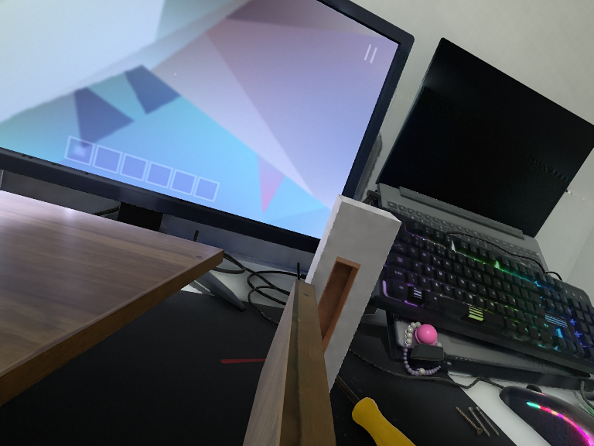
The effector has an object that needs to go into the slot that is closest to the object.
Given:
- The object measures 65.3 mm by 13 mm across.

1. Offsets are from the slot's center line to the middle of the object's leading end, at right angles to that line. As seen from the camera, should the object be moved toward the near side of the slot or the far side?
near
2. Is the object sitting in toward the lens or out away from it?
out
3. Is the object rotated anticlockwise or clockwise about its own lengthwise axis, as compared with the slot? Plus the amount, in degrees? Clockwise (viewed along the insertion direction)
Clockwise, 0.4°
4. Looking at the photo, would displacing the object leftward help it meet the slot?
No
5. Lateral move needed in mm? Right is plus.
27 mm
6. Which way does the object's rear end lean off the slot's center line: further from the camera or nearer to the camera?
Nearer
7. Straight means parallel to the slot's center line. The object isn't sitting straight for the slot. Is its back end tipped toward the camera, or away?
Toward
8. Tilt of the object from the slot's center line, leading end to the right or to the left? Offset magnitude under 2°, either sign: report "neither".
neither
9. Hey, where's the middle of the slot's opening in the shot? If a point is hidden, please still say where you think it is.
(329, 310)
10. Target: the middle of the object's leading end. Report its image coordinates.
(287, 329)
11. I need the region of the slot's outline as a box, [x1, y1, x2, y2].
[301, 260, 358, 356]
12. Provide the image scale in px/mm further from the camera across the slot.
1.4
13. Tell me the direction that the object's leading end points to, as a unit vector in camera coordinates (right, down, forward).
[0.02, -0.06, 1.00]
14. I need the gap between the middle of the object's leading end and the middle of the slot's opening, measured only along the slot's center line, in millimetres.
13 mm
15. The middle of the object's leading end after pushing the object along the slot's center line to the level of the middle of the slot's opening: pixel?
(289, 320)
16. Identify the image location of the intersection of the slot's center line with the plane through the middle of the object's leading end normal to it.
(330, 319)
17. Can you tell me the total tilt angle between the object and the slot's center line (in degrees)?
8.5°
